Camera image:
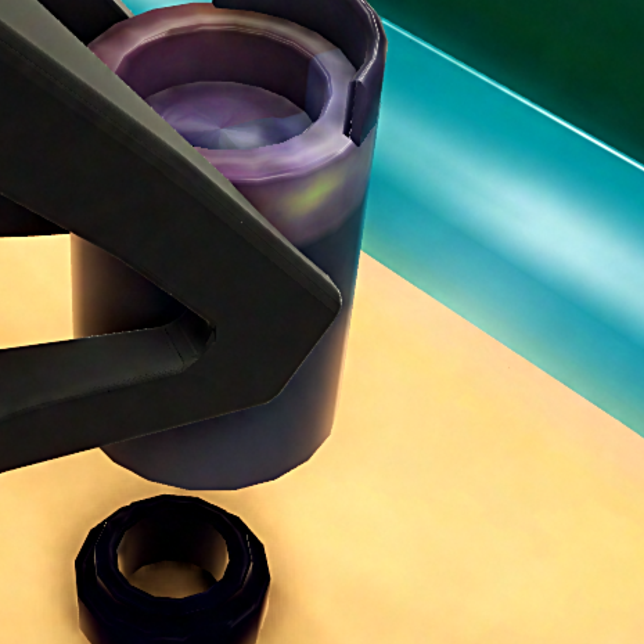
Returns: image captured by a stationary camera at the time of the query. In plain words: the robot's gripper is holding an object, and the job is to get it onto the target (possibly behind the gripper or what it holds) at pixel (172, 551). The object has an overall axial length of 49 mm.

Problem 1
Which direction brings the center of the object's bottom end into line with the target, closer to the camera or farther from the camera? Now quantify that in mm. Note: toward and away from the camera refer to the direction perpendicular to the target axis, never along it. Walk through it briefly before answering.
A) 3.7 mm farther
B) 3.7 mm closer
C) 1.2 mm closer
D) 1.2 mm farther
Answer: Leading end at (206, 395), target at (172, 551)
Gap along the axis ≈ 26.7 mm
Pushed straight on, it lands at (200, 544)
Its miss has a component of 7.5 px farther from the camera
Scale that way ≈ 6.08 px/mm
Offset = 7.5 / 6.08 = 1.2 mm
Final answer: C
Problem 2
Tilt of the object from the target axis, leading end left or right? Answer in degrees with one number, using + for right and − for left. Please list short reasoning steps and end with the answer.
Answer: Leading end at (206, 395)
30 mm back along its center line: (217, 190)
If it were straight, that would be at (215, 187)
The difference has a component of 2.6 px right
At about 9.76 px/mm, that's 2.6 / 9.76 = 0.3 mm
Its upper end leans asin(0.3 / 30) = 1° that way, so its leading end points left
Final answer: -1
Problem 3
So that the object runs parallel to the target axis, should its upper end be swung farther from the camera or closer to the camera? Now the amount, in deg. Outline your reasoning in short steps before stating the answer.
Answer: If it were straight, the object would be seen about 45° from end-on
It's seen about 45° from end-on
Its upper end leans 45 - 45 = 0°
Final answer: 0°
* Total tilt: 1°
